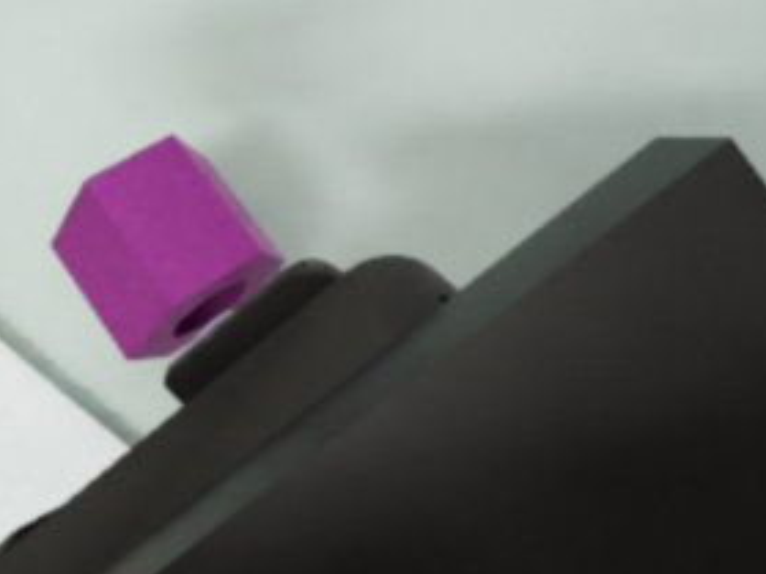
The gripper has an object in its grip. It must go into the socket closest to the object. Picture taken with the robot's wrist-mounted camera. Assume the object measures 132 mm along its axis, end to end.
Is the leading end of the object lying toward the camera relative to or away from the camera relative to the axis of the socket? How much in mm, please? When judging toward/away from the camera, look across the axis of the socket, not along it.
Hard to tell from this view: probably between 7.0 mm toward and 5.0 mm away. I'd look again from closer, or from another side.
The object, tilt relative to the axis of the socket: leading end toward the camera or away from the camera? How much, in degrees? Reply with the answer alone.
Away, 7°
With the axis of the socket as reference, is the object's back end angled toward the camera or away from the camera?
Toward
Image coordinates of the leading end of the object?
(218, 323)
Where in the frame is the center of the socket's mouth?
(210, 309)
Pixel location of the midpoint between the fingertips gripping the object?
(283, 410)
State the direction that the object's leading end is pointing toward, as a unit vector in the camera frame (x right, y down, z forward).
[-0.55, -0.76, 0.36]
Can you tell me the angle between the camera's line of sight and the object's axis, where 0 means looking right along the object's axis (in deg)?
71°
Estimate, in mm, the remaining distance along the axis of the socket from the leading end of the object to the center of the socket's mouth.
3.7 mm
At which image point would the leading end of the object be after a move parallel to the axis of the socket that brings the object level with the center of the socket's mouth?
(209, 310)
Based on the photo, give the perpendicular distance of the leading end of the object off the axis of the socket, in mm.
0.4 mm
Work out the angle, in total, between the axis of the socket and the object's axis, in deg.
7°
